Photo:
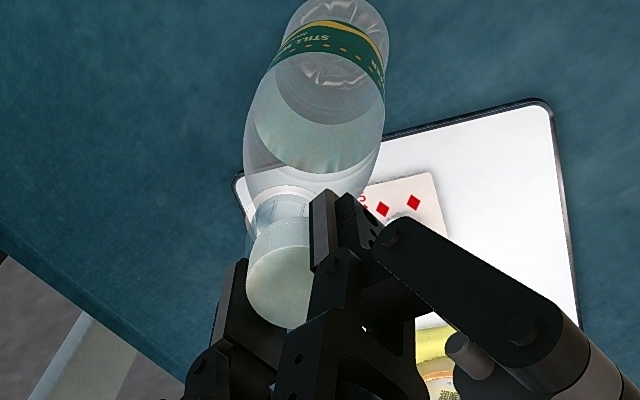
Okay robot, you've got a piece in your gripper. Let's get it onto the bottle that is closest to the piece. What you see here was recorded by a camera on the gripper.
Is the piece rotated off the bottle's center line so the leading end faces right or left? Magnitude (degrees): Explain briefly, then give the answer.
Leading end at (300, 257)
10 mm back along its center line: (299, 276)
If it were straight, that would be at (296, 277)
The difference has a component of 3.3 px right
At about 3.34 px/mm, that's 3.3 / 3.34 = 1.0 mm
Its tail end leans asin(1.0 / 10) = 6° that way, so its leading end points left
So: 6° left
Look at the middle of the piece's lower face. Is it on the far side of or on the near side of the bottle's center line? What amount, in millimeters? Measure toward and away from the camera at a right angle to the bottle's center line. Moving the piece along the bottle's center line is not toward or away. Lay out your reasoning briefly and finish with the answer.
Leading end at (300, 257), bottle at (282, 254)
Gap along the axis ≈ 4.3 mm
Pushed straight on, it lands at (302, 248)
Its miss has a component of 9.8 px to the near side
Scale that way ≈ 2.47 px/mm
Offset = 9.8 / 2.47 = 4.0 mm
So: 4.0 mm to the near side
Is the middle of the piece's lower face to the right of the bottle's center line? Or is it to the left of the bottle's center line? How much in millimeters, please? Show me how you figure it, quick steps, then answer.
Leading end at (300, 257), bottle at (282, 254)
Gap along the axis ≈ 4.3 mm
Pushed straight on, it lands at (302, 248)
Its miss has a component of 18.3 px right
Scale that way ≈ 3.12 px/mm
Offset = 18.3 / 3.12 = 5.9 mm
So: 5.9 mm right
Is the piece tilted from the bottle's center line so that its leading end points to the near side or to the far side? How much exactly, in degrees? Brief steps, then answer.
If it were straight, the piece would be seen about 38° from end-on
It's seen about 36° from end-on
Its tail end leans 38 - 36 = 2° to the near side, so its leading end points to the far side
So: 2° to the far side
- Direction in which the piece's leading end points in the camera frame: [-0.01, -0.51, 0.86]
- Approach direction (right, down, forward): [0.10, -0.53, 0.84]
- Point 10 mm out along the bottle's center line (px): (277, 274)
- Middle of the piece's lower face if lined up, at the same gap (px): (280, 262)
